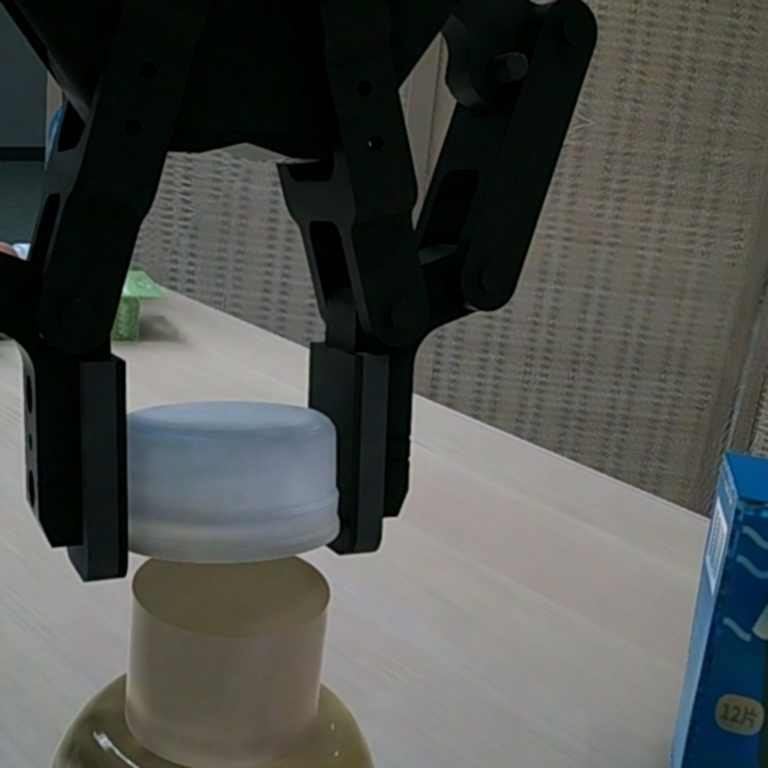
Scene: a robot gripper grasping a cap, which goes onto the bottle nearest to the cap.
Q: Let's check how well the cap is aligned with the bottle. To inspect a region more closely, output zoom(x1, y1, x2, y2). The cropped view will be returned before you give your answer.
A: zoom(60, 400, 410, 750)
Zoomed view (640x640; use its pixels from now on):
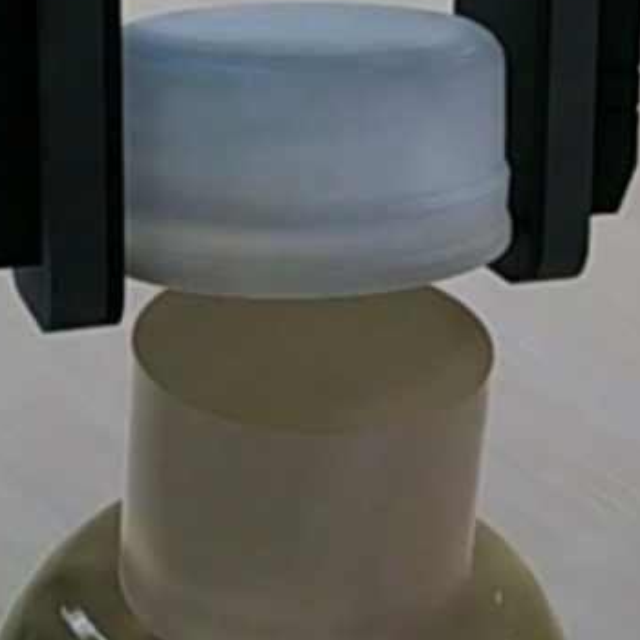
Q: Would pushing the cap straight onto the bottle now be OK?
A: No. Tilt the cap's top 4.7 deg to the right and 11.0 deg nearer to the camera, pivoting on its bottom. Move the cap 2.0 mm to the right and 5.2 mm nearer to the camera. Then slide it straight on.
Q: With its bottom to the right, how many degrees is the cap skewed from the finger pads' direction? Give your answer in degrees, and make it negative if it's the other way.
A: 0.4
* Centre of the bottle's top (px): [315, 339]
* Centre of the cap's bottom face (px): [302, 239]
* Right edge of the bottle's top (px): [496, 350]
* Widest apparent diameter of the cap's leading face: 420 px
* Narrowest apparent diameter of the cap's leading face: 109 px
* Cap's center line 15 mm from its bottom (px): [302, 90]
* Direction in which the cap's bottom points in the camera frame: [-0.02, 0.99, 0.13]
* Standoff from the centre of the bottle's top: 8.1 mm
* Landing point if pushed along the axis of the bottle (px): [296, 312]
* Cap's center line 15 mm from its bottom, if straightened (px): [314, 99]
